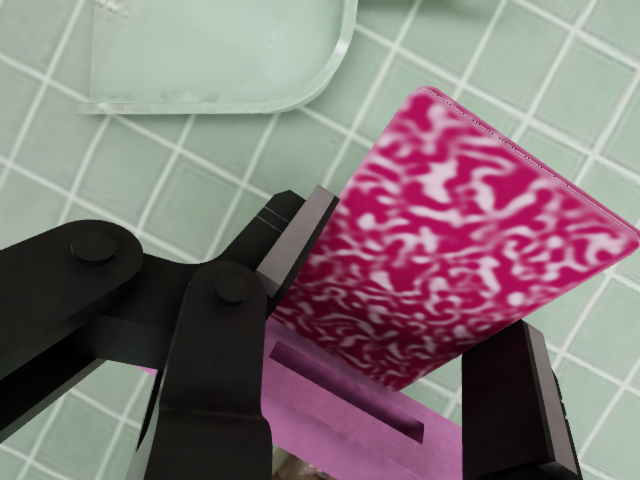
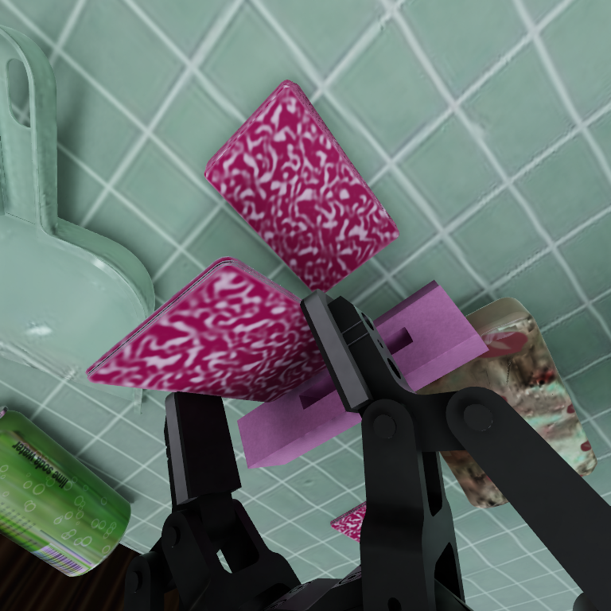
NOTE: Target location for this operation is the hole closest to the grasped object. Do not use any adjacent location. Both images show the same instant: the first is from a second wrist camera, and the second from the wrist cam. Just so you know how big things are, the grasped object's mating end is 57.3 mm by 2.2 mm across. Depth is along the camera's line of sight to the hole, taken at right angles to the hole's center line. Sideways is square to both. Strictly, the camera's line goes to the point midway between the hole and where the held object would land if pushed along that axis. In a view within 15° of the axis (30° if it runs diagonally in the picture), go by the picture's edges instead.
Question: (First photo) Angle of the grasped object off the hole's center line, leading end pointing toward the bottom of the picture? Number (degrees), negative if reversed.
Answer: -3.8
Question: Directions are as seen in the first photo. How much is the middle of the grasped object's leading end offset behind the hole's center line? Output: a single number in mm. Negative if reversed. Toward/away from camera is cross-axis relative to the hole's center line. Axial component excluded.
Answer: -0.3
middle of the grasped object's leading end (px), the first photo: (328, 350)
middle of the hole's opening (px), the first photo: (348, 391)
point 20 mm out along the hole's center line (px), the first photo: (377, 366)
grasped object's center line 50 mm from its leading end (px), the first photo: (416, 271)
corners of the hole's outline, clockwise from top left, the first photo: (277, 339), (424, 424), (423, 445), (268, 356)
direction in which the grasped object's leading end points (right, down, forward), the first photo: [-0.45, 0.62, 0.64]
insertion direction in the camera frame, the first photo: [-0.41, 0.67, 0.61]
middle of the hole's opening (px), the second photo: (351, 370)
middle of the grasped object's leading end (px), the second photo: (316, 372)
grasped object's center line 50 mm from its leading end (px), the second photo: (246, 352)
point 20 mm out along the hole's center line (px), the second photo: (329, 363)
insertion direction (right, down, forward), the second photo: [0.57, 0.30, 0.76]
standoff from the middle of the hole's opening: 7.0 mm
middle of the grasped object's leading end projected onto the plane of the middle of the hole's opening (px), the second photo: (324, 374)
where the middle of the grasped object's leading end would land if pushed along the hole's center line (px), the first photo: (320, 359)
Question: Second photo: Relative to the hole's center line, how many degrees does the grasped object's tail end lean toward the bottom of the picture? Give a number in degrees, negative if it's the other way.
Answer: -0.9
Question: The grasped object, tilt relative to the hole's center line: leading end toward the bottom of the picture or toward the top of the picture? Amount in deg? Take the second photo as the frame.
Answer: down, 0.9°
